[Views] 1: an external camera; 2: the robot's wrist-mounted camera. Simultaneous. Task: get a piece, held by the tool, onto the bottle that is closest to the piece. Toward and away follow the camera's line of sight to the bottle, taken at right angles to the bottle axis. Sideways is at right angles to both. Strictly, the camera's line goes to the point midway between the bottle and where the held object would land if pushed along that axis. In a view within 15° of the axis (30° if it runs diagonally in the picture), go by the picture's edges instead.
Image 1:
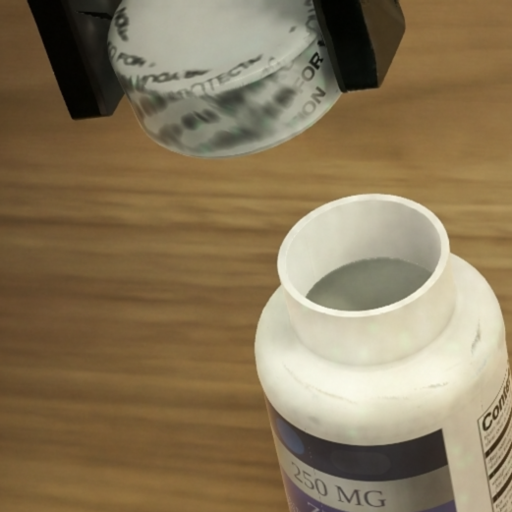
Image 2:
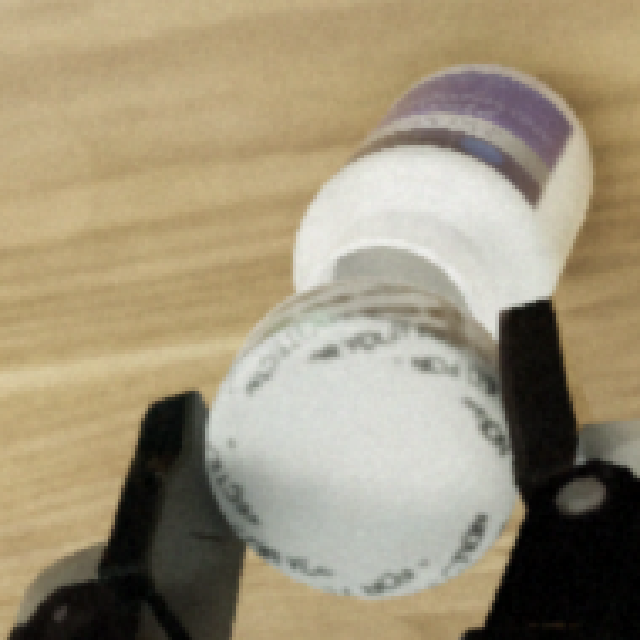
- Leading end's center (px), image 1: [247, 83]
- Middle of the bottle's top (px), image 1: [362, 254]
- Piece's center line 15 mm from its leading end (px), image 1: [220, 18]
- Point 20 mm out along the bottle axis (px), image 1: [347, 174]
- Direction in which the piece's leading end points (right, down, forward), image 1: [0.26, 0.69, 0.68]
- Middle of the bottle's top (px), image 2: [388, 325]
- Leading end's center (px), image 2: [373, 408]
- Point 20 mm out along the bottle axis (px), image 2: [356, 378]
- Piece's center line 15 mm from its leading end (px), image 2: [361, 458]
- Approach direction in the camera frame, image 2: [0.32, -0.40, 0.86]
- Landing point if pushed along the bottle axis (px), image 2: [448, 276]
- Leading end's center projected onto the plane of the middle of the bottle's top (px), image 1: [289, 276]

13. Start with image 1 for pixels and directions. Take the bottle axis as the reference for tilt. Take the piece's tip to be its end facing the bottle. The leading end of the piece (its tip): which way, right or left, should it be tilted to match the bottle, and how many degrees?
Left, 8°

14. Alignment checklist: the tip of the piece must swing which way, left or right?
left

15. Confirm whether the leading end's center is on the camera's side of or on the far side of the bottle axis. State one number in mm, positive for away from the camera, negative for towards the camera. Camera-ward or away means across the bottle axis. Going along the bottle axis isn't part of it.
-2.0

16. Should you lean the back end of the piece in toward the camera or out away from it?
toward

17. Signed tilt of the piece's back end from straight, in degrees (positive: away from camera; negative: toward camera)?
+3°
